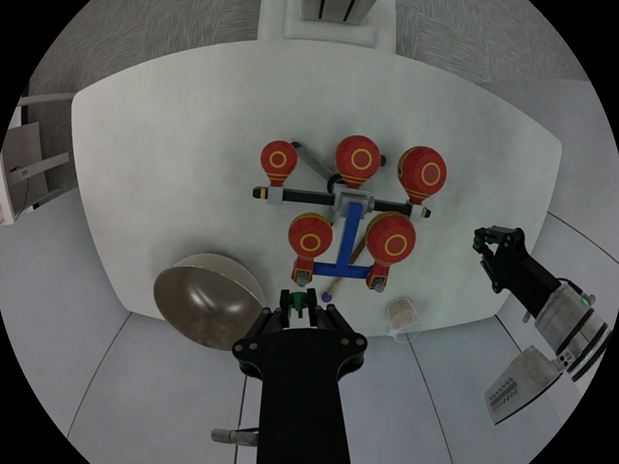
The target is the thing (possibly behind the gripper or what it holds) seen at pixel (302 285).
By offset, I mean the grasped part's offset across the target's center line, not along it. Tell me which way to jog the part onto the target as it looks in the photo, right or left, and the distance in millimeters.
Right, 2.8 millimeters
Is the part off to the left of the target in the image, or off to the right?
It's off to the left.
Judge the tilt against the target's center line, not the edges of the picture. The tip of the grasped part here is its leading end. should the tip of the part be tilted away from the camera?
yes
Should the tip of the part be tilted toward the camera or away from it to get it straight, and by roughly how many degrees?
Away from the camera, 26°
